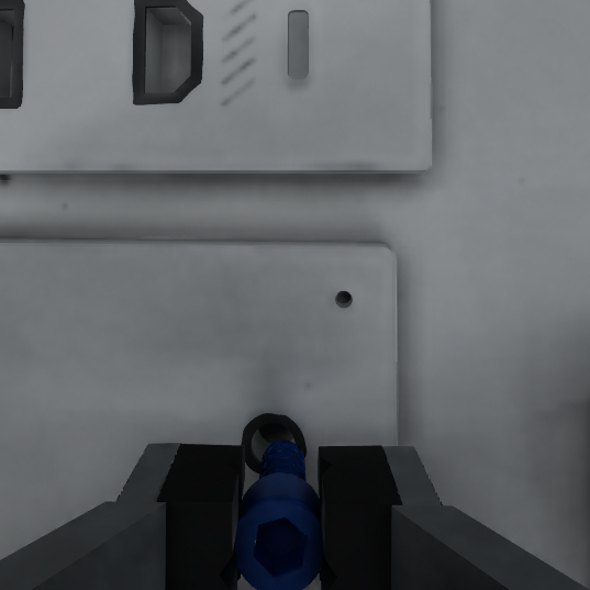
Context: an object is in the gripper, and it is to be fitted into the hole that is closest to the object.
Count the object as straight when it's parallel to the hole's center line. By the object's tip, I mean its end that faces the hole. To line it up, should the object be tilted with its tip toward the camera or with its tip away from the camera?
Tilt it 6° with its tip toward the camera.
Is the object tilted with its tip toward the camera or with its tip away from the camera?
It's tilted 6° with its tip away from the camera.
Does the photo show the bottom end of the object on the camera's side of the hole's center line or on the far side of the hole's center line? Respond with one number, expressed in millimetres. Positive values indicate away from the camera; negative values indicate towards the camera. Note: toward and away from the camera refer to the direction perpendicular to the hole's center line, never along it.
0.3
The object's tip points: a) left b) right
a
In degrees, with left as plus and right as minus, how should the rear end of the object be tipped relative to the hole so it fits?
+3°
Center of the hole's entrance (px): [273, 446]
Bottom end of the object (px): [283, 461]
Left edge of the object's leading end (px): [262, 456]
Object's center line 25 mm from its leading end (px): [279, 534]
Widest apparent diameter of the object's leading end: 47 px
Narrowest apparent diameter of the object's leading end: 43 px
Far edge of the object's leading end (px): [279, 484]
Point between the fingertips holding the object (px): [281, 485]
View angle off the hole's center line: 25°
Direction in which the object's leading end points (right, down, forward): [0.01, 0.14, 0.99]
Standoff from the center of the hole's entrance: 4.4 mm
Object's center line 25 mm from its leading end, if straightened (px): [268, 550]
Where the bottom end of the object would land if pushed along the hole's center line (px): [285, 450]
